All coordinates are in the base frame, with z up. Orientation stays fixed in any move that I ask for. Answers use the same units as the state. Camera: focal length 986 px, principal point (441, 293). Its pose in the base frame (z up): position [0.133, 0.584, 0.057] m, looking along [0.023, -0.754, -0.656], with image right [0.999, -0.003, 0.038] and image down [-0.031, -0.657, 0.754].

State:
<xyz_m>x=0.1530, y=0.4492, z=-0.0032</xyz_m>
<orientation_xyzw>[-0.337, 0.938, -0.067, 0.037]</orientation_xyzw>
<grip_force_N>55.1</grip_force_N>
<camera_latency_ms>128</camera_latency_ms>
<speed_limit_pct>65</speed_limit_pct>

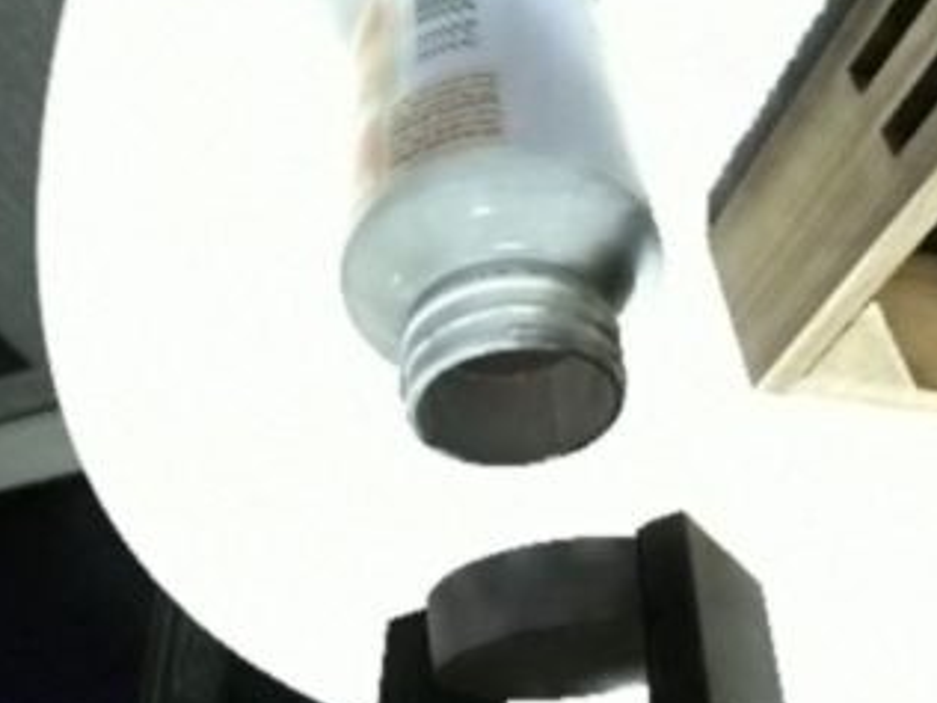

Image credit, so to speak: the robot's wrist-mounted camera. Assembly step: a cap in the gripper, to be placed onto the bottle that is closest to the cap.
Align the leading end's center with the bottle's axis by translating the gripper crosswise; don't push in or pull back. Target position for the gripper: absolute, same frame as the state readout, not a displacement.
x=0.1479, y=0.4552, z=-0.0032
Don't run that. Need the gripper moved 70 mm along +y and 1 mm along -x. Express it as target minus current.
x=-0.0010, y=0.0700, z=0.0000
